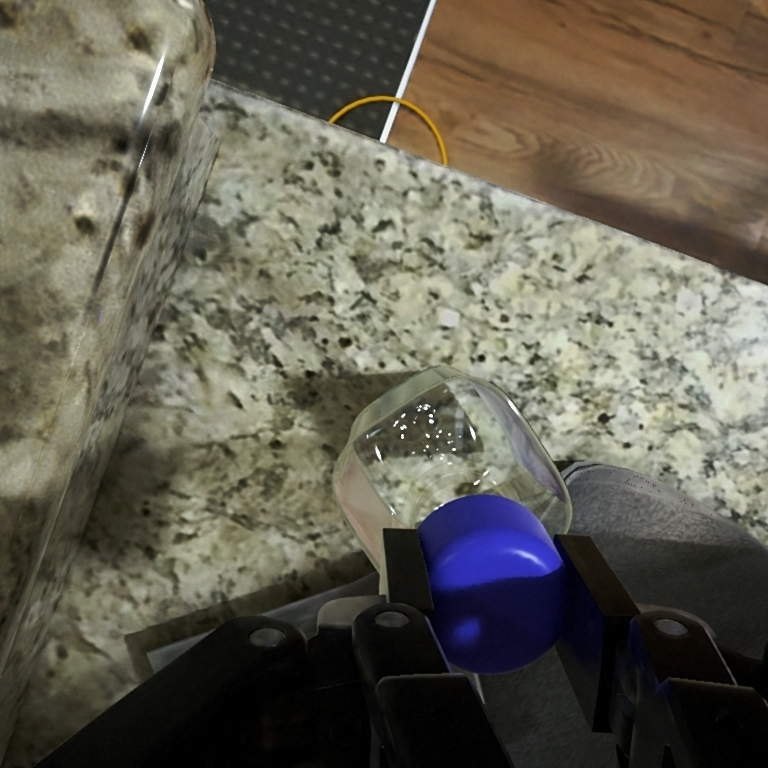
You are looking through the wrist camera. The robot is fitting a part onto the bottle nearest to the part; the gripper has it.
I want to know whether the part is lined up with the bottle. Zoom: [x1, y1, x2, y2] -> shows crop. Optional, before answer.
[380, 440, 640, 700]
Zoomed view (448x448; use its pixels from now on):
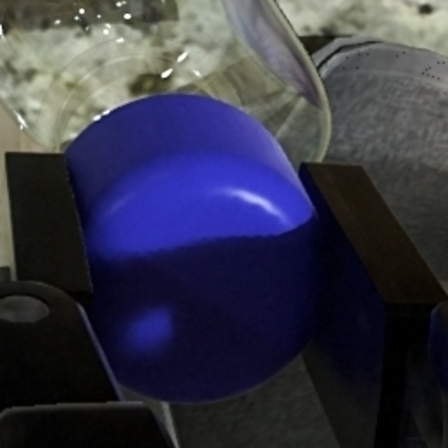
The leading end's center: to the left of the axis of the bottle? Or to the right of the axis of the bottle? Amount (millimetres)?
0 mm
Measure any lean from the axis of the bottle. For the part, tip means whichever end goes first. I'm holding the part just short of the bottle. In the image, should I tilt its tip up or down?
Down
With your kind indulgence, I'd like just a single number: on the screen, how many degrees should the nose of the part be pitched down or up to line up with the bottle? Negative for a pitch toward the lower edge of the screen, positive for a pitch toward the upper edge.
-11°
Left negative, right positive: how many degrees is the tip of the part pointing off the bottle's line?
-4°
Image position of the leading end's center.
[170, 212]
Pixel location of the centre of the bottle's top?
[150, 164]
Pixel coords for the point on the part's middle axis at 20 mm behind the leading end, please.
[201, 295]
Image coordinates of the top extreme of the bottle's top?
[150, 72]
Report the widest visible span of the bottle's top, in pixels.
185 px
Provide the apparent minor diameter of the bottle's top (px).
179 px
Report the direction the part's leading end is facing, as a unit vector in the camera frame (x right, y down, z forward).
[-0.05, -0.24, 0.97]
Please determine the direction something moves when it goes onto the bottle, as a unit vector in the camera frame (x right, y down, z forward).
[0.01, -0.05, 1.00]
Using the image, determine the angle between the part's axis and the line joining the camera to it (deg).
28 degrees
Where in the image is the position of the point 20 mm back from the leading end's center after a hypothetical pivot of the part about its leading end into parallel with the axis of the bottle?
[189, 263]
